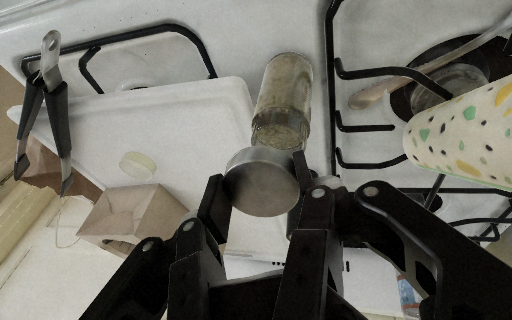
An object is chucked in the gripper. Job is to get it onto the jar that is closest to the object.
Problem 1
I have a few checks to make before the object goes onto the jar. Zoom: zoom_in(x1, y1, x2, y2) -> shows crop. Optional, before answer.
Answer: zoom_in(190, 60, 340, 210)
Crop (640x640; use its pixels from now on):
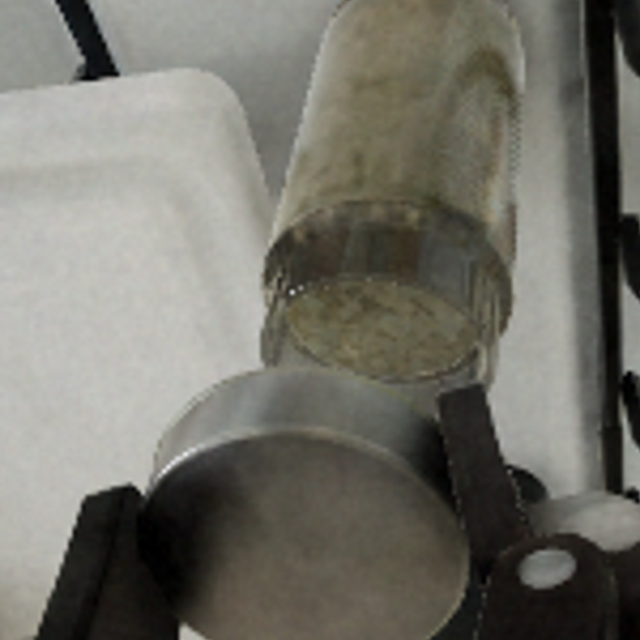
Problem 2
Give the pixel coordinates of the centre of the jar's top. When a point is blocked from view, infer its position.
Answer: (375, 362)
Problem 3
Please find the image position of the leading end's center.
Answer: (310, 496)
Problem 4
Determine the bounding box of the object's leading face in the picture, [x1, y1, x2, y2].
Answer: [153, 361, 473, 608]
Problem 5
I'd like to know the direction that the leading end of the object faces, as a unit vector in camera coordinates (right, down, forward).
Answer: [0.14, -0.60, 0.79]
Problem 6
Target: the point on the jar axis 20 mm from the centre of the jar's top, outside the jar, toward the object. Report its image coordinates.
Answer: (361, 460)
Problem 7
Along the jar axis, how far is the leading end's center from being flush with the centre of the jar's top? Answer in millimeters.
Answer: 30.2 mm
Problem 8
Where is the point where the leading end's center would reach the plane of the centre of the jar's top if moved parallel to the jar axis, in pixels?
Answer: (338, 343)
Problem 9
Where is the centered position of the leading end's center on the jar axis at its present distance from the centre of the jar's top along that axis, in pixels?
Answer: (353, 515)
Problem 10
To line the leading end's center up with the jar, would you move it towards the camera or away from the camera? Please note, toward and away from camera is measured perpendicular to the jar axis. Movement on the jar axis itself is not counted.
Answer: away
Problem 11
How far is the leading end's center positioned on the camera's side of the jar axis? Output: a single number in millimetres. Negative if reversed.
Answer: +3.1
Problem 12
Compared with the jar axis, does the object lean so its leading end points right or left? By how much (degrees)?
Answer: 1° left
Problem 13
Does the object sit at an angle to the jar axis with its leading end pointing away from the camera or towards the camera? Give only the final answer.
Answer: away
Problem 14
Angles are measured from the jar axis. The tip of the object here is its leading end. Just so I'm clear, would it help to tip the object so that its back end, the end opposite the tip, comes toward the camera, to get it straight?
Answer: No
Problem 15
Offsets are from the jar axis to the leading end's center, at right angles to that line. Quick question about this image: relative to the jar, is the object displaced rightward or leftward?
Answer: It's displaced leftward.
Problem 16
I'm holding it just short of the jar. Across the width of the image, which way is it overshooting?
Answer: To the left.
